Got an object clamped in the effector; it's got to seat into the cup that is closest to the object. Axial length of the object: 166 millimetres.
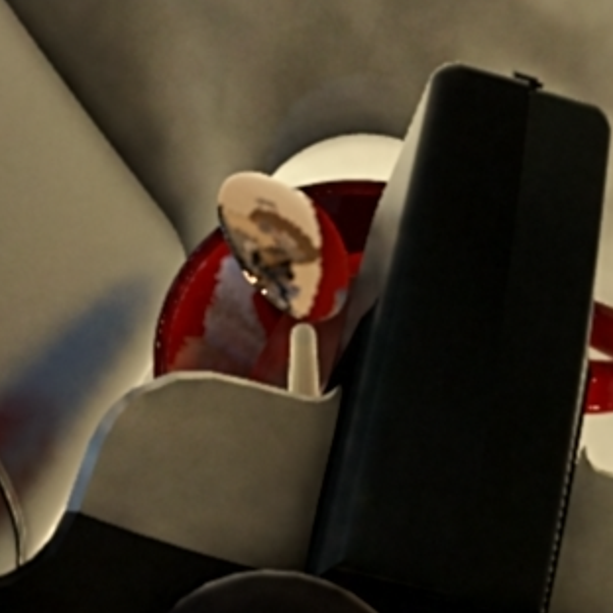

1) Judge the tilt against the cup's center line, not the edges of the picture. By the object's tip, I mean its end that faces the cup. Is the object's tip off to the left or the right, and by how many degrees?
The left, 3°
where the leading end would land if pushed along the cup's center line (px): (305, 322)
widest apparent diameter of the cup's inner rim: 387 px
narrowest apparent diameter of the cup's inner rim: 342 px
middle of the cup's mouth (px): (358, 379)
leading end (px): (303, 333)
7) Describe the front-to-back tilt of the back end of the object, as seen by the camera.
Leaning toward the camera
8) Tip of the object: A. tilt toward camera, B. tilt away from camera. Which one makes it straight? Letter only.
A
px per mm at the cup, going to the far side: 4.1
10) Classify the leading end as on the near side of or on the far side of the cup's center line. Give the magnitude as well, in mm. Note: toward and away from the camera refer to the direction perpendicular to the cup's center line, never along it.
near side, 11.8 mm
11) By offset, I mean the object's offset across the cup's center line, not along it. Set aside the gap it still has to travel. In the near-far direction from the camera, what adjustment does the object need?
Move it farther from the camera.
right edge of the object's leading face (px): (315, 335)
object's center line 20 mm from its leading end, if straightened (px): (295, 370)
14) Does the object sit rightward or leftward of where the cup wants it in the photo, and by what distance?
Leftward, 12.7 mm
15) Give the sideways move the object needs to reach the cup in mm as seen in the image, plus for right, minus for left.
+12.7 mm
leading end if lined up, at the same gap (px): (357, 392)
